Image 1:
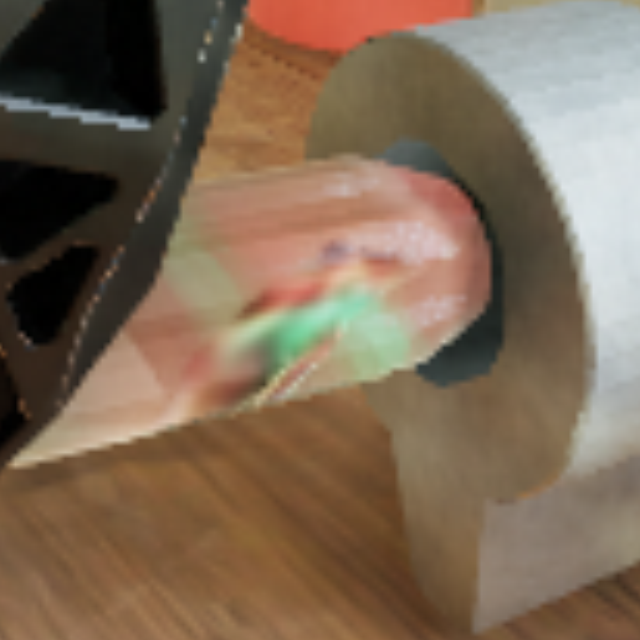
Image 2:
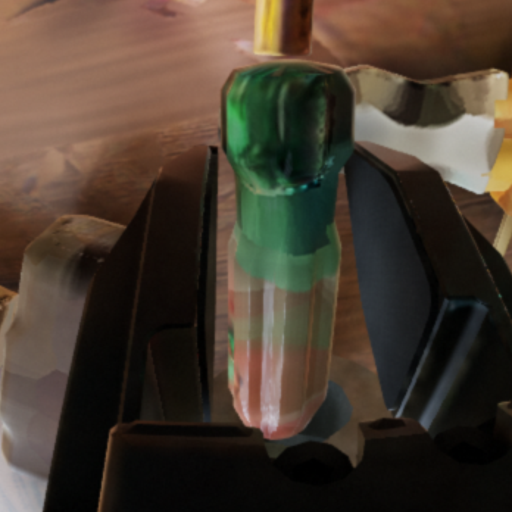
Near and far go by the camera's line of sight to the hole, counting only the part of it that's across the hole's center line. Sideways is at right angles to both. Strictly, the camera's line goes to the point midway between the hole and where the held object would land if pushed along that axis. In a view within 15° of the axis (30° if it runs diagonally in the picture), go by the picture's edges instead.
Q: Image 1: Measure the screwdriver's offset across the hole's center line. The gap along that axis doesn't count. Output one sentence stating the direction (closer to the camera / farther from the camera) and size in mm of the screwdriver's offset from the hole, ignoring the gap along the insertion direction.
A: The screwdriver is 6.9 mm closer to the camera.

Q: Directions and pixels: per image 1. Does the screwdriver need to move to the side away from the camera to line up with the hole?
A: Yes

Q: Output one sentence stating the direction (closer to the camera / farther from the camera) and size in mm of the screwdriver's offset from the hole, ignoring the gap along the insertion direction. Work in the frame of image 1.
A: The screwdriver is 6.9 mm closer to the camera.

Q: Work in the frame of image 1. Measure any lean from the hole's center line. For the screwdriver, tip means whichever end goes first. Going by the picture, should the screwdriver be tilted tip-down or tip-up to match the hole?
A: tip-up

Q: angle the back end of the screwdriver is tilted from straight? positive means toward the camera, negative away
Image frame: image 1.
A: -2.1°

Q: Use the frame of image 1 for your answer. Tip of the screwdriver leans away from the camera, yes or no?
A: No
